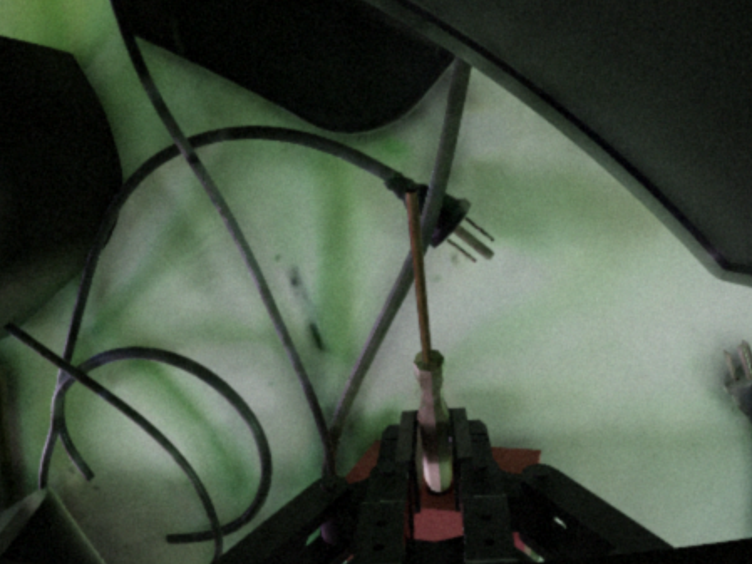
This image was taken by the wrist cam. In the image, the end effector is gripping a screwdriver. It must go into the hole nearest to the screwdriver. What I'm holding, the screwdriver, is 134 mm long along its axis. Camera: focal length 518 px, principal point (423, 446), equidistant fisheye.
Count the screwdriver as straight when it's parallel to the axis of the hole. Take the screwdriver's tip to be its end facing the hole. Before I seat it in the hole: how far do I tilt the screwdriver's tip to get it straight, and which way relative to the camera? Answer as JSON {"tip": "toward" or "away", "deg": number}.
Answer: {"tip": "toward", "deg": 29}
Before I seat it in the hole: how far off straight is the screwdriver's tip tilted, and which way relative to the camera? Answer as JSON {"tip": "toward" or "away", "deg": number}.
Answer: {"tip": "away", "deg": 29}
